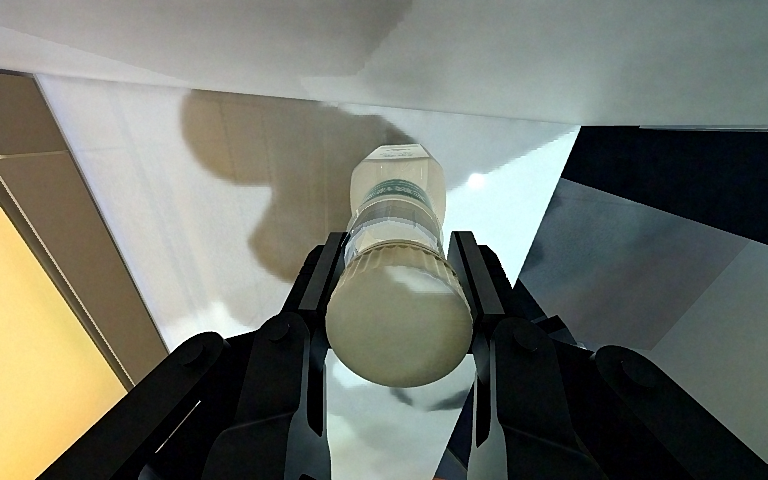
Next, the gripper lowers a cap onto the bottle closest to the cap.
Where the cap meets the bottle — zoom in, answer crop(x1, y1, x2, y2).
crop(270, 140, 510, 380)
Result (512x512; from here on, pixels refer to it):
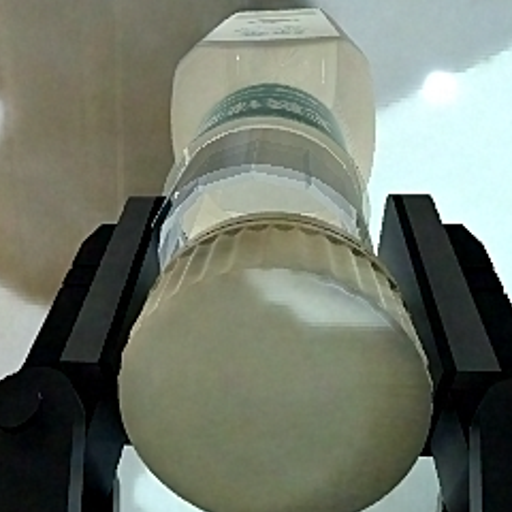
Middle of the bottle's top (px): (259, 269)
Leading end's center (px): (275, 332)
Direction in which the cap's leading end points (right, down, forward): [0.09, -0.30, 0.95]
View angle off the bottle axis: 33°
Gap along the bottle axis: 7.6 mm
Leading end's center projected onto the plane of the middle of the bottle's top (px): (276, 304)
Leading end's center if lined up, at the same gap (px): (256, 296)
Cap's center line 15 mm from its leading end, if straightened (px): (272, 405)

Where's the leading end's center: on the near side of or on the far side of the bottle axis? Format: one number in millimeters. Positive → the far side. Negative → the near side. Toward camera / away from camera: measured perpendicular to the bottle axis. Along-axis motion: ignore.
+6.8

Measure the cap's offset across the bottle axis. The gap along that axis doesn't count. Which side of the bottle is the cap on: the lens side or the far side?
the far side

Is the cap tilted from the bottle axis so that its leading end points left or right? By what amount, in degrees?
Right, 1°

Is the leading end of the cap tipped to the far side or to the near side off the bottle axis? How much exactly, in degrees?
Far side, 9°

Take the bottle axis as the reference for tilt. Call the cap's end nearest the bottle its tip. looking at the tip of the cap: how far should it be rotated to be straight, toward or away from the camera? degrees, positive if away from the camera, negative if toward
-9°
